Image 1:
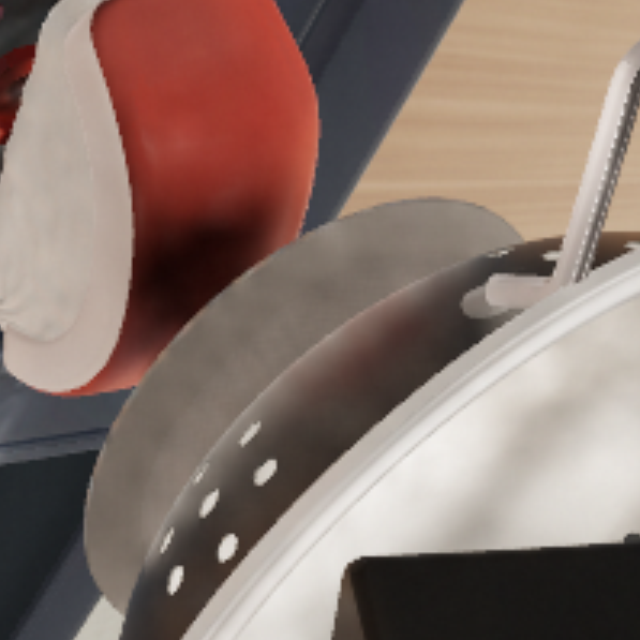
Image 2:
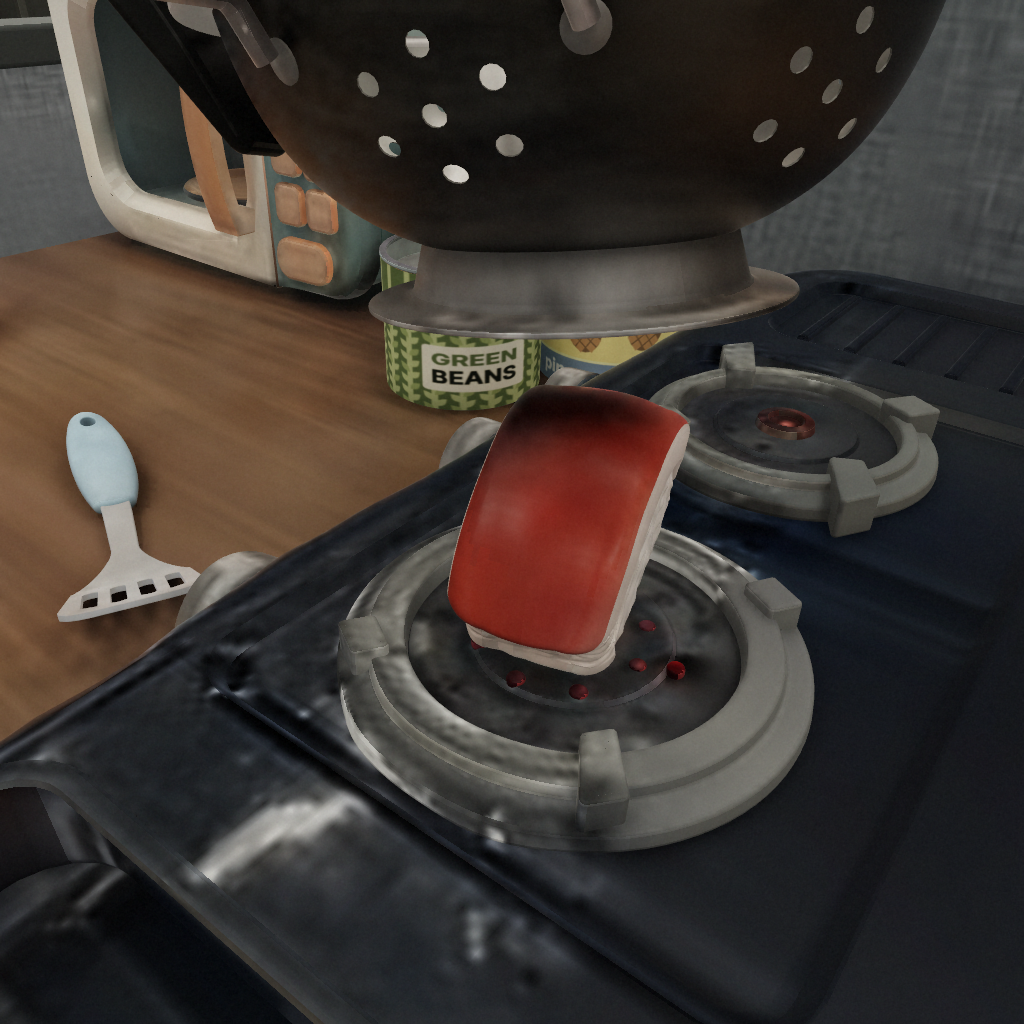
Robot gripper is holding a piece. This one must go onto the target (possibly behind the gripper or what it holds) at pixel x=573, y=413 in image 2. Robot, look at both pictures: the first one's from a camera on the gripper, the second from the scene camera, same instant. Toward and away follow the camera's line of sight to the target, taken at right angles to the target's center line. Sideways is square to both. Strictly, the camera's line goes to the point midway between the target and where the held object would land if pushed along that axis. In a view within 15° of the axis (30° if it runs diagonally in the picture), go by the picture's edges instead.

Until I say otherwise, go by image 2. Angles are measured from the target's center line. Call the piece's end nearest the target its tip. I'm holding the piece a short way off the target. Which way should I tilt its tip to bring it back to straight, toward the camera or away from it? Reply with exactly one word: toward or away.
away

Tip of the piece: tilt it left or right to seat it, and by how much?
Left by 5.2°

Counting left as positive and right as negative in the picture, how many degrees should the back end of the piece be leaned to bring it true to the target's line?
-5.2°

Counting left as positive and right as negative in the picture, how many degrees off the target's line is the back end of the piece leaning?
5.2°

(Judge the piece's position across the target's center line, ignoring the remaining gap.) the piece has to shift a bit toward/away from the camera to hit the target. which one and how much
away, 4.0 mm
